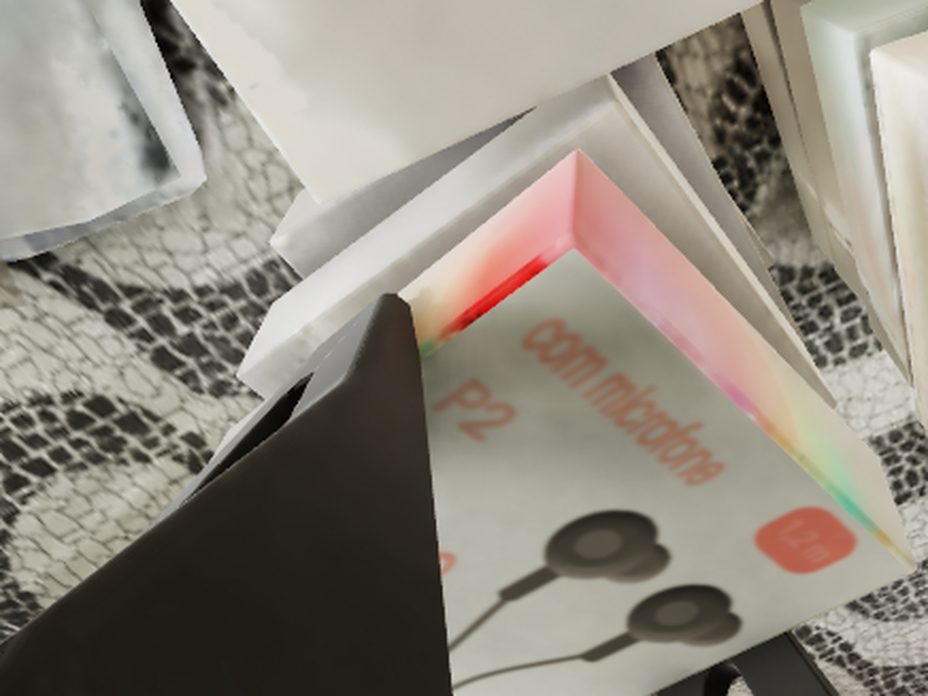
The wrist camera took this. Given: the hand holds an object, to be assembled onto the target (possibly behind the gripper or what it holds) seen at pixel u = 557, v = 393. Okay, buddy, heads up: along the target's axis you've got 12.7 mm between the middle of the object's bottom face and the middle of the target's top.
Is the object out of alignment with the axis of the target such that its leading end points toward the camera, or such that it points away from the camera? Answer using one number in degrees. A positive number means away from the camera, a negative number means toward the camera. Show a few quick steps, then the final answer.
If it were straight, the object would be seen about 42° from end-on
It's seen about 46° from end-on
Its rear end leans 46 - 42 = 4° away from the camera, so its leading end points toward the camera
Answer: -4

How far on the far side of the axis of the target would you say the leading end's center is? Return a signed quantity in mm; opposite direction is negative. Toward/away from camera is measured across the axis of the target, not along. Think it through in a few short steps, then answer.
Leading end at [562, 442], target at [557, 393]
Gap along the axis ≈ 12.7 mm
Pushed straight on, it lands at [557, 394]
Its miss has a component of 0.8 px away from the camera
Scale that way ≈ 4.5 px/mm
Offset = 0.8 / 4.5 = 0.2 mm
Answer: 0.2

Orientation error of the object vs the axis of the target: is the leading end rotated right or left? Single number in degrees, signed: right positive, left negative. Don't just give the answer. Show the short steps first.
Leading end at [562, 442]
20 mm back along its center line: [557, 548]
If it were straight, that would be at [571, 539]
The difference has a component of 15.3 px left
At about 7.17 px/mm, that's 15.3 / 7.17 = 2.1 mm
Its rear end leans asin(2.1 / 20) = 6° that way, so its leading end points right
Answer: 6

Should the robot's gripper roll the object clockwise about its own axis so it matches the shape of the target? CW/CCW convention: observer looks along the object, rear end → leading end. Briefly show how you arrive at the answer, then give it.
Across its leading end, its midline runs from [410, 540] to [750, 322]
Matched to the target, that would run from [394, 529] to [764, 338]
So it's rolled about 6° counterclockwise
Answer: yes
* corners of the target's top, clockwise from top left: [235, 378], [614, 100], [836, 406], [519, 595]
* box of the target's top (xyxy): [235, 100, 836, 595]
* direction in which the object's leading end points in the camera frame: [-0.02, -0.56, 0.83]
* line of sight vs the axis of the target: 38°
